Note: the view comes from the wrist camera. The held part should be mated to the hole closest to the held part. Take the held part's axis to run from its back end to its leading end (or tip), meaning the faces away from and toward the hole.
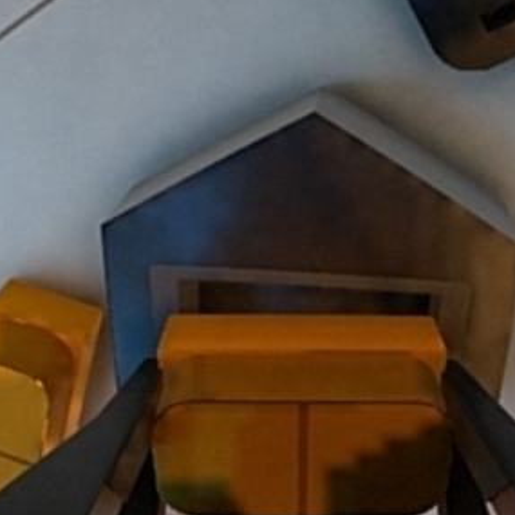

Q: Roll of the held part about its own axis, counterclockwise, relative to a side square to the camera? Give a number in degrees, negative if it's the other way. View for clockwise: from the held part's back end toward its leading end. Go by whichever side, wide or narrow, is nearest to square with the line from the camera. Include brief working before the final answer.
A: Across its leading end, its midline runs from [172, 372] to [428, 373]
Square to the camera, that would run from [172, 375] to [429, 370]
So it's rolled about 2° clockwise
=> -2
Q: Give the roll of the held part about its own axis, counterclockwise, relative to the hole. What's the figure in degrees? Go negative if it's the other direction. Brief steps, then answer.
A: Across its leading end, its midline runs from [172, 372] to [428, 373]
Matched to the hole, that would run from [172, 370] to [428, 375]
So it's rolled about 1° counterclockwise
=> 1
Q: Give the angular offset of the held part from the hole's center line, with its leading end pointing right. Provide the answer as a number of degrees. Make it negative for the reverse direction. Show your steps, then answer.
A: Leading end at [300, 373]
30 mm back along its center line: [302, 438]
If it were straight, that would be at [289, 448]
The difference has a component of 11.5 px right
At about 4.78 px/mm, that's 11.5 / 4.78 = 2.4 mm
Its back end leans asin(2.4 / 30) = 5° that way, so its leading end points left
=> -5
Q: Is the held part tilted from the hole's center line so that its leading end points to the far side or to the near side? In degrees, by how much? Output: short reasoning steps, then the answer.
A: If it were straight, the held part would be seen about 32° from end-on
It's seen about 27° from end-on
Its back end leans 32 - 27 = 5° to the near side, so its leading end points to the far side
=> 5 deg to the far side
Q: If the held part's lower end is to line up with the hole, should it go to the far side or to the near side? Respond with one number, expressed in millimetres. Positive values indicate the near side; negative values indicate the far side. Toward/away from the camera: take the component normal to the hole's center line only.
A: 4.0
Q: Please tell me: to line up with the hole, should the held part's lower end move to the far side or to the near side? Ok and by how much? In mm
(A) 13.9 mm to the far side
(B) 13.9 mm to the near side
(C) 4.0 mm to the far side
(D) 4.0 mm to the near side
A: D
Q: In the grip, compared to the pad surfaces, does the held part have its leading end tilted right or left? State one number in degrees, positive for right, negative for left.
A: 1
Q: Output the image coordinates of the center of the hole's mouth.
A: [306, 343]
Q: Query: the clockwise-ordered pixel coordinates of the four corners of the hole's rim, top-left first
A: [177, 278], [441, 294], [427, 405], [183, 389]
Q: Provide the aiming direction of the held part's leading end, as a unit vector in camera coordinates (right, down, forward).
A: [-0.01, -0.46, 0.89]
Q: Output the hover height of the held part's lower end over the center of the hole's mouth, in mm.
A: 7.3
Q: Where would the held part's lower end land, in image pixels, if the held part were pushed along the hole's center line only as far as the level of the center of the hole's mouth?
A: [303, 357]
